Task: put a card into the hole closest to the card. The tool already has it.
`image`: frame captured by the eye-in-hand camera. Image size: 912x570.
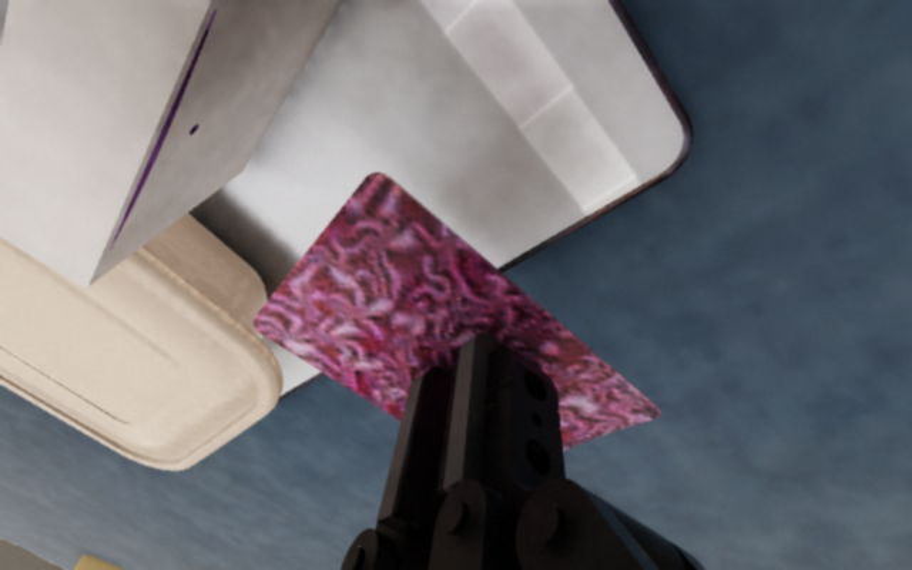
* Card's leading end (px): [304, 254]
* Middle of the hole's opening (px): [157, 148]
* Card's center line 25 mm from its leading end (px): [393, 318]
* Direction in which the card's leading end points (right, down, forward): [-0.76, -0.59, -0.29]
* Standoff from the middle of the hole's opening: 35.6 mm
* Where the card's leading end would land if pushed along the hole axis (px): [154, 146]
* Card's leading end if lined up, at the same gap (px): [304, 254]
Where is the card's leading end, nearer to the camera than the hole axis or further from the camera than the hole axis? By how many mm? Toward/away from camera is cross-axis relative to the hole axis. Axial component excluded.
1.9 mm nearer
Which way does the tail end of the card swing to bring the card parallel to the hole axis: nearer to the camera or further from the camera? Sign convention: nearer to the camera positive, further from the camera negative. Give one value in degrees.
0
